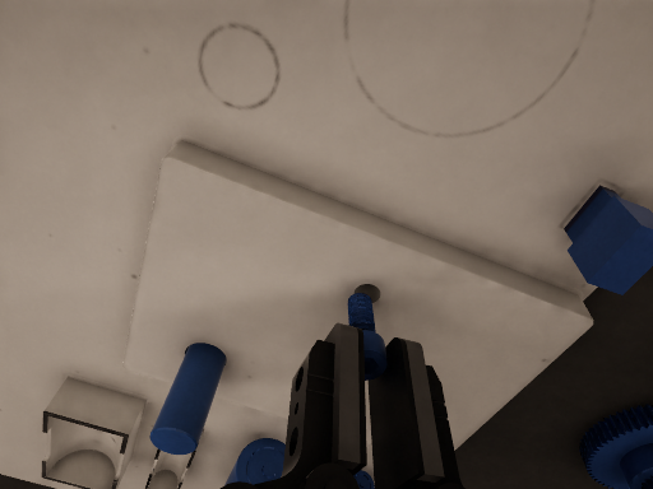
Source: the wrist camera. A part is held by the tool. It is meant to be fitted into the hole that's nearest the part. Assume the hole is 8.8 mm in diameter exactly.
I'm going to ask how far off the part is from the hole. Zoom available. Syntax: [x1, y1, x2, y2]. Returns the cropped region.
[270, 270, 400, 400]
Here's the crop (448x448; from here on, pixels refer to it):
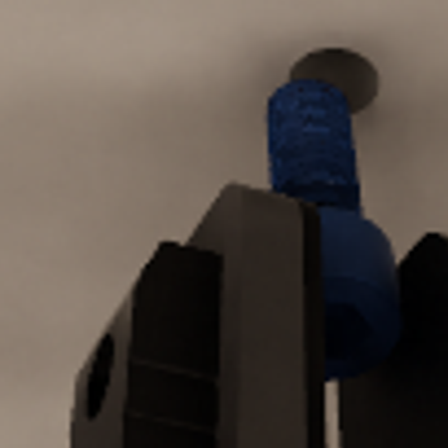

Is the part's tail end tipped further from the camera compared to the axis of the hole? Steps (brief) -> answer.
Leading end at [307, 107]
20 mm back along its center line: [321, 253]
If it were straight, that would be at [302, 262]
The difference has a component of 8.0 px nearer to the camera
At about 7.92 px/mm, that's 8.0 / 7.92 = 1.0 mm
Its tail end leans asin(1.0 / 20) = 3° that way, so its leading end points further from the camera
=> No

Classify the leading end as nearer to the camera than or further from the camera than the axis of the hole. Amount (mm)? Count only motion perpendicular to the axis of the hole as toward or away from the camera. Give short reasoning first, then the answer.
Leading end at [307, 107], hole at [333, 84]
Gap along the axis ≈ 3.1 mm
Pushed straight in, it lands at [307, 86]
Its miss has a component of 2.9 px further from the camera
Scale that way ≈ 7.58 px/mm
Offset = 2.9 / 7.58 = 0.4 mm
=> 0.4 mm further

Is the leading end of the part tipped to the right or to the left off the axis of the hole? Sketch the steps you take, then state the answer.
Leading end at [307, 107]
20 mm back along its center line: [321, 253]
If it were straight, that would be at [302, 262]
The difference has a component of 18.9 px to the right
At about 11.52 px/mm, that's 18.9 / 11.52 = 1.6 mm
Its tail end leans asin(1.6 / 20) = 5° that way, so its leading end points to the left
=> Left

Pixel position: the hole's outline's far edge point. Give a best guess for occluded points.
[332, 117]

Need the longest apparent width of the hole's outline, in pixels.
89

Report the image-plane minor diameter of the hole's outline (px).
67

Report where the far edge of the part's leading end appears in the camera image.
[306, 139]

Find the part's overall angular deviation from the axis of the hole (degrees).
6
